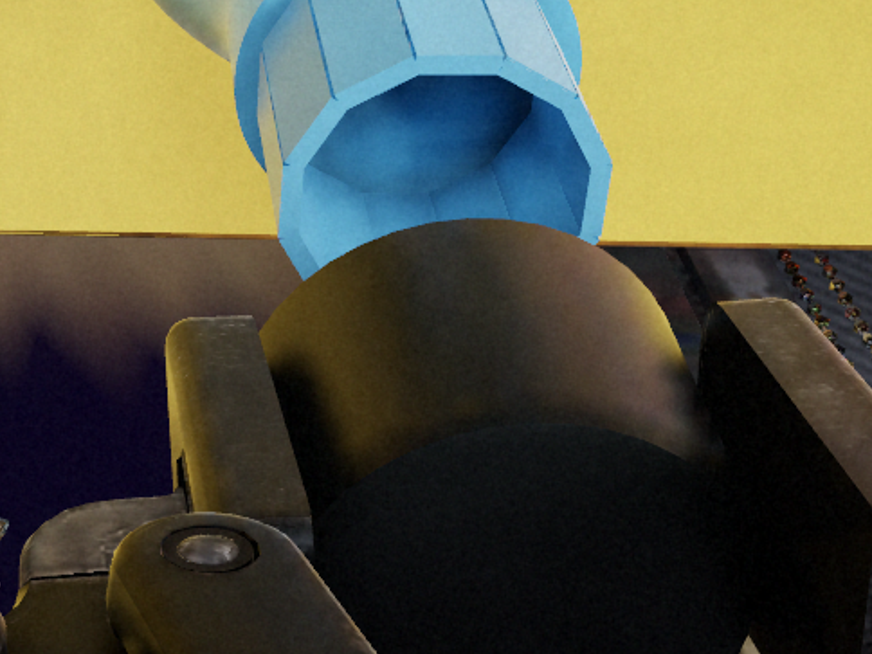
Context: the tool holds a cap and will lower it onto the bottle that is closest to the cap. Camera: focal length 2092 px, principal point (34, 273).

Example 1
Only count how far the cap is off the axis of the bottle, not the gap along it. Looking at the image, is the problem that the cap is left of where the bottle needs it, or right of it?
It's left of it.
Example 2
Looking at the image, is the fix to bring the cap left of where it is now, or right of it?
The fix is to bring it right.
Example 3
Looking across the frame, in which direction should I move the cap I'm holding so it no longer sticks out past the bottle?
To the right.
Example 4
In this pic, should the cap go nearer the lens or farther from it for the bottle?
Nearer
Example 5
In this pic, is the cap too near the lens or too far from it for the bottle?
Too far
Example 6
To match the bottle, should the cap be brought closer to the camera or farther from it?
Closer
